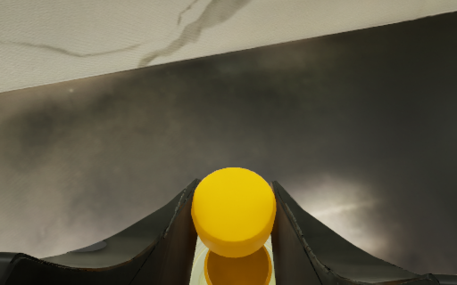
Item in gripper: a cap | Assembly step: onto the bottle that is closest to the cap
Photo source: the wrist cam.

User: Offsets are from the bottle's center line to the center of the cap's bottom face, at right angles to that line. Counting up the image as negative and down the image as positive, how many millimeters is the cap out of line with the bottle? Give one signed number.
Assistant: -16.5 mm

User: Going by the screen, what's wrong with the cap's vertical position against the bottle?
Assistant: It's high

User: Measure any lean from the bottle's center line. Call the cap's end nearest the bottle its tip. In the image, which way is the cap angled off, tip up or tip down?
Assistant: Tip down

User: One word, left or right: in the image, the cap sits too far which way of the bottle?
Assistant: left
